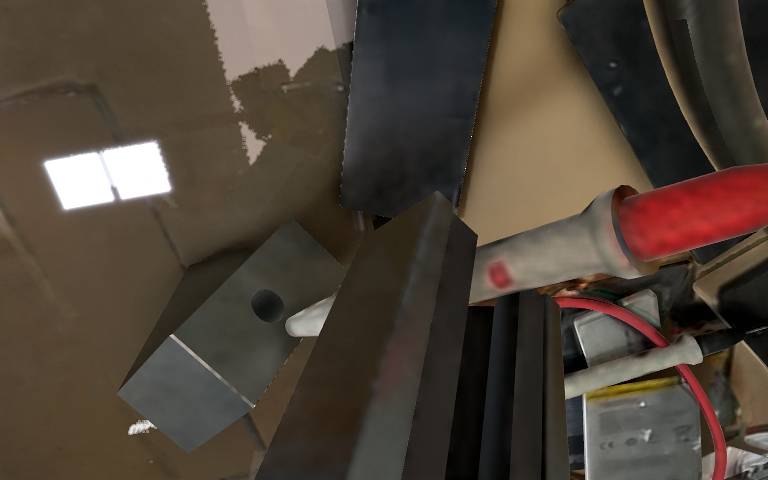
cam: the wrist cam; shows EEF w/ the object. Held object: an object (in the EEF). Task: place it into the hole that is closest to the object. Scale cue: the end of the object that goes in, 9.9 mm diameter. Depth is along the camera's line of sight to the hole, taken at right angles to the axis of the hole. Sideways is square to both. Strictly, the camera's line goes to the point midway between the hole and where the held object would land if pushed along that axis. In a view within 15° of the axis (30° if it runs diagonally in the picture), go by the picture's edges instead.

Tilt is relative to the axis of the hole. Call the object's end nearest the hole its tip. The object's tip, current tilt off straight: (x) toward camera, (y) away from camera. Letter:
y

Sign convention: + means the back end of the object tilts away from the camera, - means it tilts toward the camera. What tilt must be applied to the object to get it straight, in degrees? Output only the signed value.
+14

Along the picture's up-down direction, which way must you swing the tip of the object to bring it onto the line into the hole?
Downward

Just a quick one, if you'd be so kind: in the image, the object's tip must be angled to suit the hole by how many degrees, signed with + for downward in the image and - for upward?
+11°

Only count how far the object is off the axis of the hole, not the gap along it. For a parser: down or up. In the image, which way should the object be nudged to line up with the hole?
up

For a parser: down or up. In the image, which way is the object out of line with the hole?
down
